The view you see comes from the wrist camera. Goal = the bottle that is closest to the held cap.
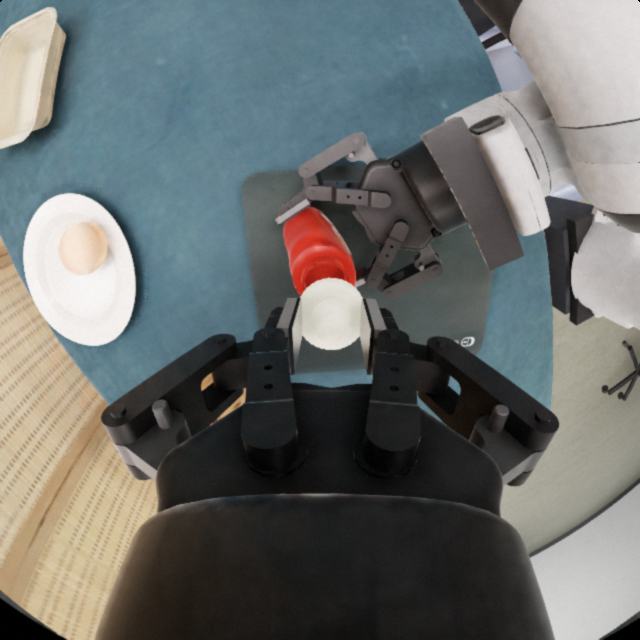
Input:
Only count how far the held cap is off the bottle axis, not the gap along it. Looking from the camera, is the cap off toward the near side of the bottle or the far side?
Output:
Far side
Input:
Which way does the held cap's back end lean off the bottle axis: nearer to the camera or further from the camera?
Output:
nearer
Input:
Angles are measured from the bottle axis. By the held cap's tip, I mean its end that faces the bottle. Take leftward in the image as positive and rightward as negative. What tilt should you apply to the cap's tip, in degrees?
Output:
2.3°
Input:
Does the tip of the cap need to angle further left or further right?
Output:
Further left
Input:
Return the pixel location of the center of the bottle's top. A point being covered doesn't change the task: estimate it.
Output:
[325, 283]
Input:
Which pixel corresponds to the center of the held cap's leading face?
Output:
[331, 311]
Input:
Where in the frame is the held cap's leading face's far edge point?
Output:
[337, 343]
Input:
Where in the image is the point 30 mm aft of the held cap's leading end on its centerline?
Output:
[331, 323]
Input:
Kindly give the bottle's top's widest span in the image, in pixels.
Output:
49 px
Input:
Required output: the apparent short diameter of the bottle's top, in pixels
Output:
45 px
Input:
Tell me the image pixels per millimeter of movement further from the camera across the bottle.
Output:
1.5
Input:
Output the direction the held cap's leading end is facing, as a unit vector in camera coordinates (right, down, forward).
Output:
[0.04, -0.22, 0.98]
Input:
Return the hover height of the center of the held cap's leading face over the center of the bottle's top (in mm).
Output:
21.9 mm
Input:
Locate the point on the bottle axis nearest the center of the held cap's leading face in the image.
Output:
[327, 296]
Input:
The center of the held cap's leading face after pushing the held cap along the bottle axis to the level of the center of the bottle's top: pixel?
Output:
[328, 297]
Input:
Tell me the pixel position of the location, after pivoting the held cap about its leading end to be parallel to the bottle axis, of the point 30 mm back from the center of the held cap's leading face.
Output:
[336, 337]
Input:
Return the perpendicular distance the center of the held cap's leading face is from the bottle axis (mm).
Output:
9.4 mm
